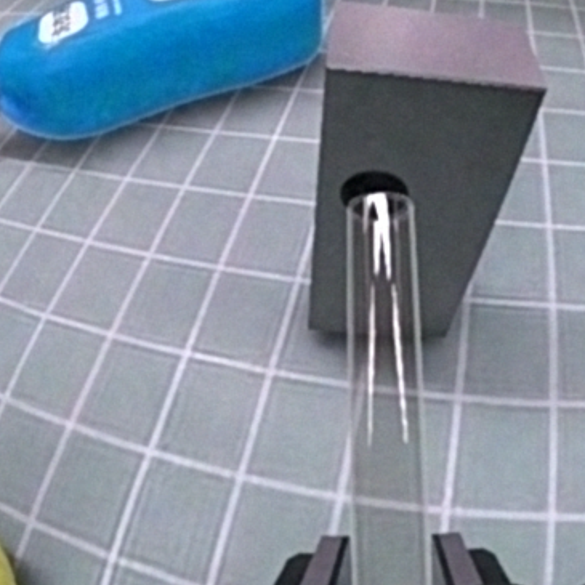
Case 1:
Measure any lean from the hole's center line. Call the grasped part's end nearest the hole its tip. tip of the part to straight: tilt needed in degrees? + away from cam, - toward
+16°
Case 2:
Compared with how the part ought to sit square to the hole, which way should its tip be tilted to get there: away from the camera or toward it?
Away from the camera
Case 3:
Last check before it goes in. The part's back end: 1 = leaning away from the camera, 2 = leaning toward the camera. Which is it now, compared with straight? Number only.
1
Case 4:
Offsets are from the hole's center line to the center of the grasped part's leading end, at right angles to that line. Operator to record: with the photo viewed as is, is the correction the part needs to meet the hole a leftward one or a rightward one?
Leftward
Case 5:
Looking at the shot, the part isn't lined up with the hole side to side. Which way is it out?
Right
